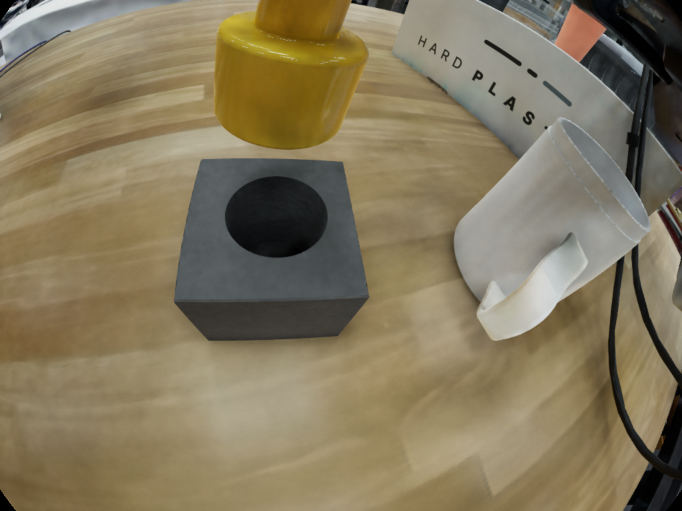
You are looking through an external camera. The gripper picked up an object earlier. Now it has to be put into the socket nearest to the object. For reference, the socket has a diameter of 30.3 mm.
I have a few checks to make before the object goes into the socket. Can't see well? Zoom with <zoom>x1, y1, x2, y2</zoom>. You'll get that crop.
<zoom>50, 0, 460, 410</zoom>
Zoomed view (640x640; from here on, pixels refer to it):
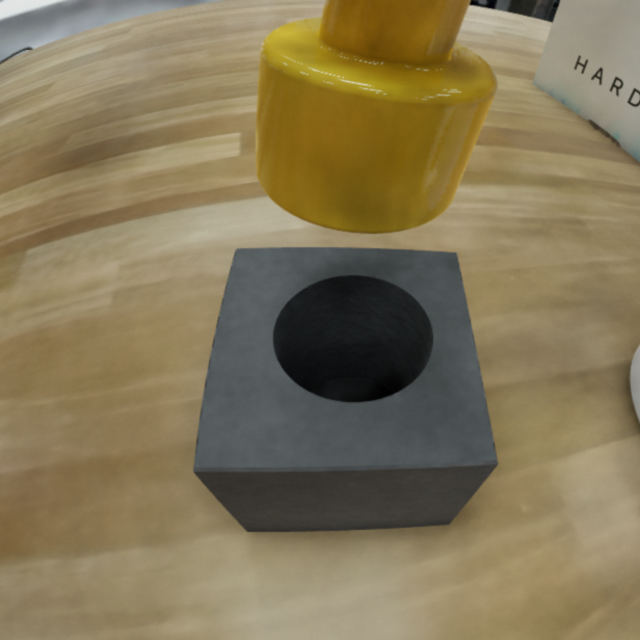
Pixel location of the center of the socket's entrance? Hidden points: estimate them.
[353, 331]
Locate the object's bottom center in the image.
[357, 172]
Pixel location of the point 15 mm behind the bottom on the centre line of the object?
[377, 80]
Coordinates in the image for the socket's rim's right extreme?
[433, 334]
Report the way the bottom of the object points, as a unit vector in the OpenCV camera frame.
[-0.30, 0.45, 0.84]
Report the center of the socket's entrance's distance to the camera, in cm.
8.4 cm
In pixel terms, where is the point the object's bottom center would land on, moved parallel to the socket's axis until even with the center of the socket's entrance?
[348, 309]
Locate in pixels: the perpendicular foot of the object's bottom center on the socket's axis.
[363, 193]
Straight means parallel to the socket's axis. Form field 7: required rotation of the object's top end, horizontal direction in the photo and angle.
Left, 5°
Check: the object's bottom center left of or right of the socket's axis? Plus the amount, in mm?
1.1 mm left
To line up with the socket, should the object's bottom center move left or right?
Right
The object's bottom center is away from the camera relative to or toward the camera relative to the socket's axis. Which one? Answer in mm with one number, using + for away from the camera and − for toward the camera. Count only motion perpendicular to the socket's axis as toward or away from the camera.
5.5
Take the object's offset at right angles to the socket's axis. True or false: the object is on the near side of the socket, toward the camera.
False
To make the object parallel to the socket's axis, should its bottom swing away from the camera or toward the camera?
Toward
